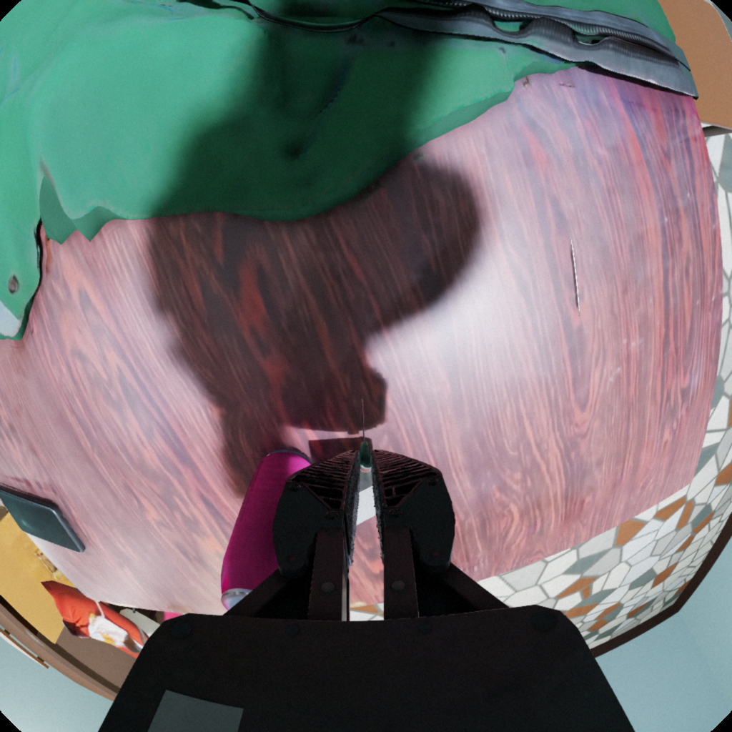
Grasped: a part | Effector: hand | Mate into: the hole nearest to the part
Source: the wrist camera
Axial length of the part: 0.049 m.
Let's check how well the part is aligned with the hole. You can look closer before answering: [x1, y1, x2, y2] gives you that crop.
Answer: [290, 410, 390, 510]
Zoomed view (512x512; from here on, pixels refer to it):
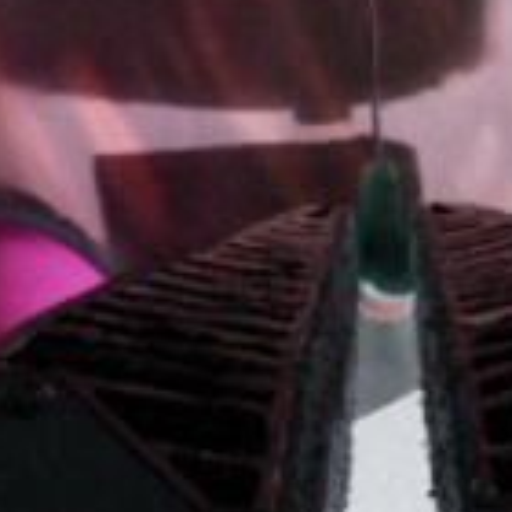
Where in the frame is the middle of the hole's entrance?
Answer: (381, 332)
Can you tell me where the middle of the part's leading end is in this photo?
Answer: (387, 295)
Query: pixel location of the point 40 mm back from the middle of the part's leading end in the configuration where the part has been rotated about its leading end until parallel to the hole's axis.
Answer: (375, 28)
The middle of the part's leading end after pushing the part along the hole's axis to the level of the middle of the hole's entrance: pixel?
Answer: (388, 310)
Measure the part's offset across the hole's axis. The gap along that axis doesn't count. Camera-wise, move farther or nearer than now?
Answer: Nearer
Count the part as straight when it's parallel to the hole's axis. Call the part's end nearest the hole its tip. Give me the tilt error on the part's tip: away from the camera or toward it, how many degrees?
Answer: Toward the camera, 2°
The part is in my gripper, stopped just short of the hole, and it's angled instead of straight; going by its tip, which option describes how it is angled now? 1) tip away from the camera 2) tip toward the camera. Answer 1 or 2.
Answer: 2
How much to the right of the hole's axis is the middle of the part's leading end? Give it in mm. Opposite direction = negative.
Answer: +0.9
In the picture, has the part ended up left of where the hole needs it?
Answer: No
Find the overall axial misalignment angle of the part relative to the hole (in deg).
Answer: 2 degrees
